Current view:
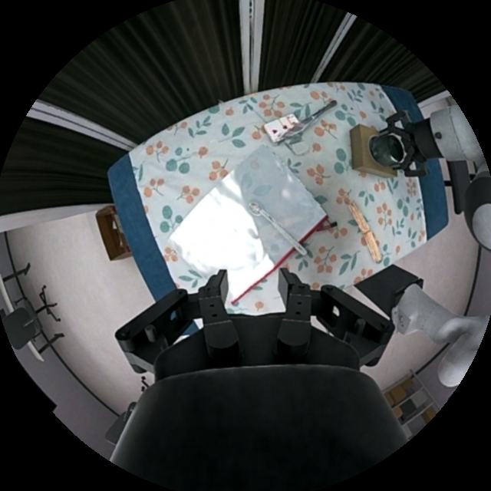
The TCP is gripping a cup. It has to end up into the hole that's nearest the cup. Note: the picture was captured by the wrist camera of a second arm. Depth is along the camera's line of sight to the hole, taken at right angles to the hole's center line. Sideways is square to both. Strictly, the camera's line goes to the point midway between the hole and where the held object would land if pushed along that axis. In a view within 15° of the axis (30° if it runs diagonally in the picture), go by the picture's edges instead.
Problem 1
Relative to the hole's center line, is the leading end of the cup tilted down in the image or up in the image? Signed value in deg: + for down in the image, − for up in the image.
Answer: -1
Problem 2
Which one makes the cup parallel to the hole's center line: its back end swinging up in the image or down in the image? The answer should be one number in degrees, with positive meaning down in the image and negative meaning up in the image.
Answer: -1
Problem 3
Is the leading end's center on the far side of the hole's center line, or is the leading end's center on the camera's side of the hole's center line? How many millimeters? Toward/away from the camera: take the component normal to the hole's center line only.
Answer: Hard to tell from this view: probably between 9.0 mm to the camera's side and 8.0 mm to the far side. A closer look or another angle would help.
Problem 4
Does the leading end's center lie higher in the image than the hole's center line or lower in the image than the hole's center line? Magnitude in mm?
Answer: Hard to tell from this view: probably between 2.0 mm lower and 13.0 mm lower. A closer look or another angle would help.
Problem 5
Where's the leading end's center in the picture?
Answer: (382, 151)
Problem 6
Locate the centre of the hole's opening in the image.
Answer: (380, 150)
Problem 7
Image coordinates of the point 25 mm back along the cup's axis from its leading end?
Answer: (389, 149)
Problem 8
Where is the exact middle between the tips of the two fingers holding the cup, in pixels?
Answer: (386, 150)
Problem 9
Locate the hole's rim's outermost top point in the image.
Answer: (374, 136)
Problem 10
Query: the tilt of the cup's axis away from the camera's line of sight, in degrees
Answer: 48°
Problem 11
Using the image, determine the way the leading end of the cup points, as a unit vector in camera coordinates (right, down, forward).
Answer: [-0.01, -0.23, 0.97]
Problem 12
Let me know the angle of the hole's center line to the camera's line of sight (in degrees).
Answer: 46°
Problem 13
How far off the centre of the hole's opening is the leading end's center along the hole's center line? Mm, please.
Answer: Unclear at this size: roughly 0 to 44 mm. A closer look would settle it.
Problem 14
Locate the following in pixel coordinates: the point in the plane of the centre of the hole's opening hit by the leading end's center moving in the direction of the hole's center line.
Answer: (379, 152)
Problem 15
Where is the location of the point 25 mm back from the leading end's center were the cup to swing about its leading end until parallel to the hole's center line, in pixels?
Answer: (388, 149)
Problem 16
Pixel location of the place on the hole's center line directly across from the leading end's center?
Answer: (383, 149)
